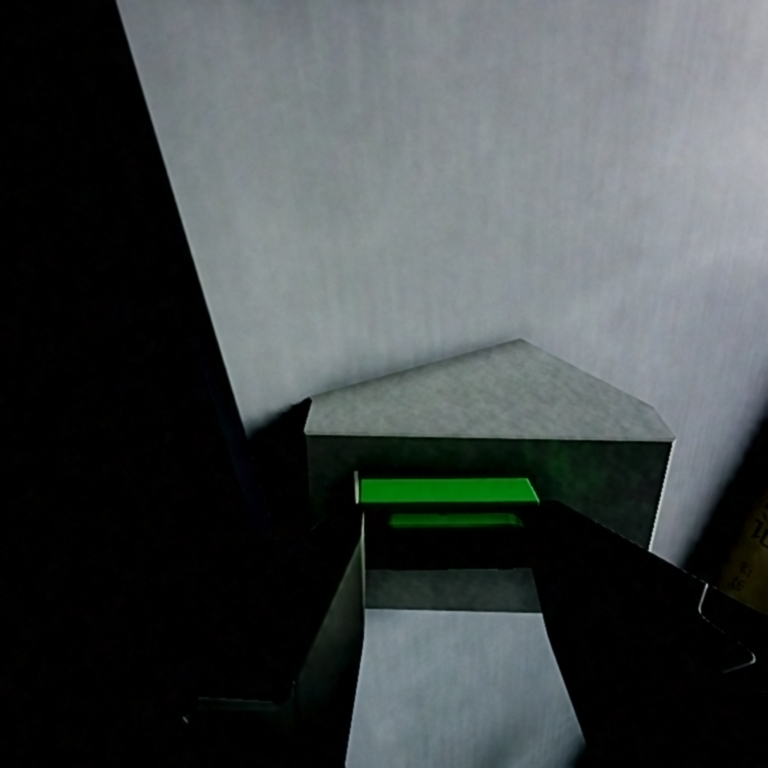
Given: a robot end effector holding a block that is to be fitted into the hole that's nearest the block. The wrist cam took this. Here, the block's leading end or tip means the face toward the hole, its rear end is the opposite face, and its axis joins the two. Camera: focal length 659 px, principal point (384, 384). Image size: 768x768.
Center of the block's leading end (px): (444, 510)
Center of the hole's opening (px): (444, 512)
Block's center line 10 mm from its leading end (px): (450, 542)
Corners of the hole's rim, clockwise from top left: (354, 470), (539, 474), (529, 551), (355, 547)
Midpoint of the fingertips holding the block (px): (435, 532)
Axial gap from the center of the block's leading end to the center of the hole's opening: 6.7 mm
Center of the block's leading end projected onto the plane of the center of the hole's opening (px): (442, 488)

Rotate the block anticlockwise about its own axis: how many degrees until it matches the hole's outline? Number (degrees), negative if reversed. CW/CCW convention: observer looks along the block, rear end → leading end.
-1

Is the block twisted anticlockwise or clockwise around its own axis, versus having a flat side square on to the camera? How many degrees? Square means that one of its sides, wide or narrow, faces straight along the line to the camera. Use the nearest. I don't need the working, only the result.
Clockwise, 11 deg

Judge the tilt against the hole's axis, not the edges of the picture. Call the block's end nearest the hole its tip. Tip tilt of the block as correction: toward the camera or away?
As correction, the tip should be tilted 6° toward the camera.

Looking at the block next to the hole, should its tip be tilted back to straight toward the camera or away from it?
Its tip should be tilted back toward the camera.

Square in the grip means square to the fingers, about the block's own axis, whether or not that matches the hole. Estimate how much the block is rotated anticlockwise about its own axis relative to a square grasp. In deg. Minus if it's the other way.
-1

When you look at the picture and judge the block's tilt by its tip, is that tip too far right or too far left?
The tip is too far left.

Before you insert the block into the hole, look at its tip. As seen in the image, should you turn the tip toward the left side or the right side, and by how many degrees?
The right side, 3 degrees

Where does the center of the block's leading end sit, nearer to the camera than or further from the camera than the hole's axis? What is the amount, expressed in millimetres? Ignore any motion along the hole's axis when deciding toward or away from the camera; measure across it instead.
Nearer, 5.4 mm
